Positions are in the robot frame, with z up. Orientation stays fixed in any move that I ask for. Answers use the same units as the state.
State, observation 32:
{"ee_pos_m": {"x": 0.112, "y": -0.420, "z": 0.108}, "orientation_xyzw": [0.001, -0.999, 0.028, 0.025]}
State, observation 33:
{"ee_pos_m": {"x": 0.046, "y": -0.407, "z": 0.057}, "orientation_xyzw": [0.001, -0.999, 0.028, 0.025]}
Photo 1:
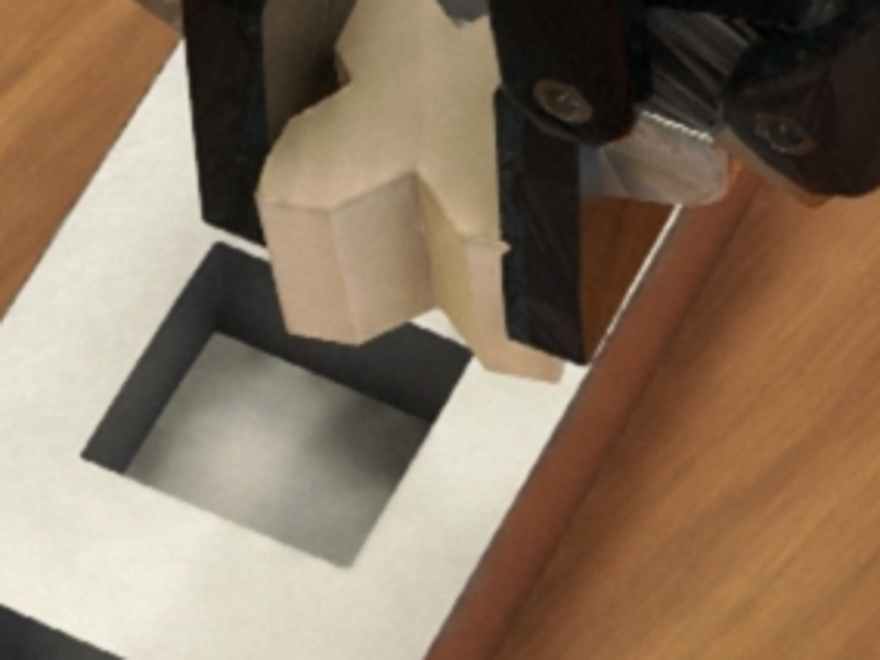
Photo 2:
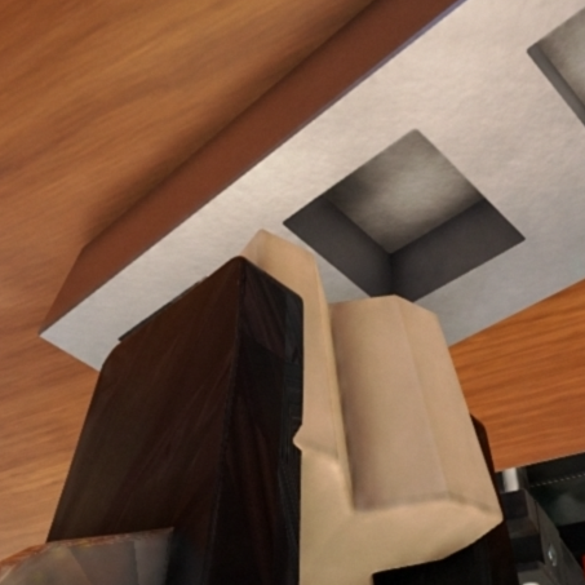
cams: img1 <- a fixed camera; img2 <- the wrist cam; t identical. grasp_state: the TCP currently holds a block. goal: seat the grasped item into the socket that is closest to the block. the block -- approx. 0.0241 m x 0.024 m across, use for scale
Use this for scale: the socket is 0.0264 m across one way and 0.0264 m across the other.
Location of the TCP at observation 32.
{"x": 0.112, "y": -0.420, "z": 0.108}

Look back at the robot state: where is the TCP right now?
{"x": 0.046, "y": -0.407, "z": 0.057}

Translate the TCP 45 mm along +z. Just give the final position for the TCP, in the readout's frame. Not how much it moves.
{"x": 0.046, "y": -0.407, "z": 0.102}

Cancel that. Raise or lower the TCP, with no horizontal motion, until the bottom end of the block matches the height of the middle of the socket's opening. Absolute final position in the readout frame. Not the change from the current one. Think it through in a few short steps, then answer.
Now at {"x": 0.046, "y": -0.407, "z": 0.057}
Move by {"x": 0.000, "y": 0.000, "z": -0.027}
x: 0.046 + 0.000 = 0.046
y: -0.407 + 0.000 = -0.407
z: 0.057 - 0.027 = 0.030
Answer: {"x": 0.046, "y": -0.407, "z": 0.030}
